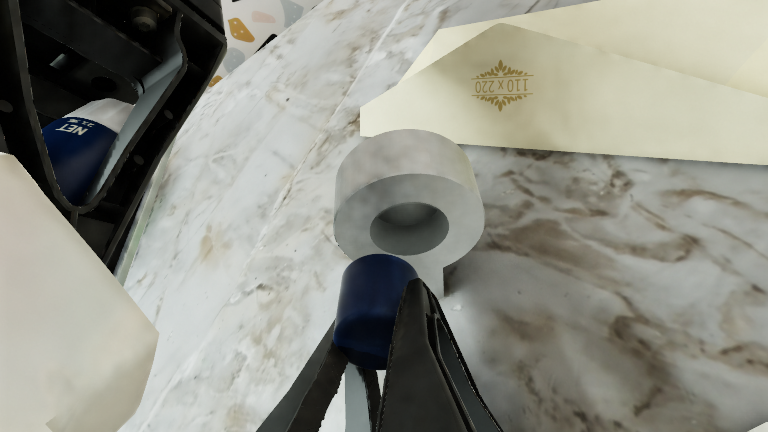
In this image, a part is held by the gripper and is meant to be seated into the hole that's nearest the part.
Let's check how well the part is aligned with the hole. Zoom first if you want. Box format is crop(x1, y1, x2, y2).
crop(250, 140, 520, 410)
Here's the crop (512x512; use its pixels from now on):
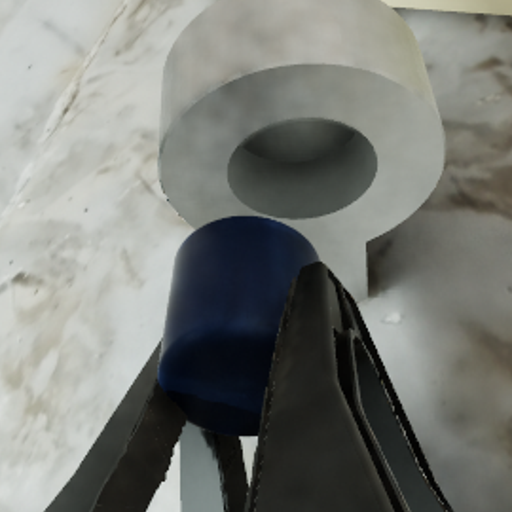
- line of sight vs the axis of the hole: 48.1°
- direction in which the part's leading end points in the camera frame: [0.03, -0.57, 0.82]
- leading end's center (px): (247,271)
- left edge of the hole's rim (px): (227,177)
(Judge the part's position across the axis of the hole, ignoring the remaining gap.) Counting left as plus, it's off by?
11.2 mm
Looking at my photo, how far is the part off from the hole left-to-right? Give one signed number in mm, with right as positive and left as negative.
-11.2 mm
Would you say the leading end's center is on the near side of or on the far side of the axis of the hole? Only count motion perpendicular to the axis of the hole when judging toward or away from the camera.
far side
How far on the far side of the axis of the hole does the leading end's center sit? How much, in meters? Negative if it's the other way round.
+0.0077
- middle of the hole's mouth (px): (302,171)
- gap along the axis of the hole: 0.0156 m
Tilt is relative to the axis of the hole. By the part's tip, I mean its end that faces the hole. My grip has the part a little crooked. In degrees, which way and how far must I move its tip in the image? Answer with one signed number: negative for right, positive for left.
3.3°
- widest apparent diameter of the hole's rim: 151 px
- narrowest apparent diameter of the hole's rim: 100 px
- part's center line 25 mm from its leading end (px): (241,387)
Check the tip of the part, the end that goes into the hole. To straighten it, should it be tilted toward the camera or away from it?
Toward the camera
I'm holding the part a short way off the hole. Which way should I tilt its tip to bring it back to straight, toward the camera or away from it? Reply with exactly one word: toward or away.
toward
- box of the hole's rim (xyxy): [227, 117, 377, 219]
